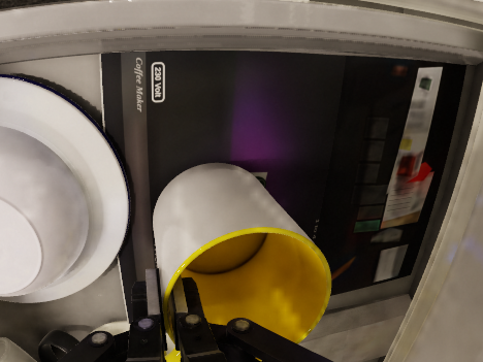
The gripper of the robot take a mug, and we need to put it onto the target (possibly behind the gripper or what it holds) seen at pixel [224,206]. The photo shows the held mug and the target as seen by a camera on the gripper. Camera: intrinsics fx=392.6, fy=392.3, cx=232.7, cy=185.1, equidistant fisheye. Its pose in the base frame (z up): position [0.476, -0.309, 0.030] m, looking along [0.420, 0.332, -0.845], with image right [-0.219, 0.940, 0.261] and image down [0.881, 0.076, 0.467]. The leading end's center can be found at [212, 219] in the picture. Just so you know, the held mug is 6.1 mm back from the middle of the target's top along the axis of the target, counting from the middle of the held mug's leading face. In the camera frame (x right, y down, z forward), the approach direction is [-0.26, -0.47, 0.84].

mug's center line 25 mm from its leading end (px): [220, 236]
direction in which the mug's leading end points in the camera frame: [-0.23, -0.35, 0.91]
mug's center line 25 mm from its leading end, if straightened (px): [221, 240]
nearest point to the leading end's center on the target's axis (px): [226, 211]
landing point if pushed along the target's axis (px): [210, 214]
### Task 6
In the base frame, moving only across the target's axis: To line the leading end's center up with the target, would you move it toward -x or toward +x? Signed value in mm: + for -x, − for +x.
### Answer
6.9
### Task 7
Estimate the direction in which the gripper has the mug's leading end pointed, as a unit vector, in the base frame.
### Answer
[0.13, 0.06, -0.99]
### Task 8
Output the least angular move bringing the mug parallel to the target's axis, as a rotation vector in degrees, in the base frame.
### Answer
[-3, 7, 0]
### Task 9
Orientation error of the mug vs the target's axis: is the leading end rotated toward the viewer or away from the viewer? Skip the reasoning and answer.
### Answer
away
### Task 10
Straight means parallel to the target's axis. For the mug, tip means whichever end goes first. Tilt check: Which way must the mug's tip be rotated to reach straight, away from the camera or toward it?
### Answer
The tip must be rotated 8° toward the camera.
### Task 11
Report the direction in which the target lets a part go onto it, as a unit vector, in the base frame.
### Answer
[0.00, 0.00, -1.00]
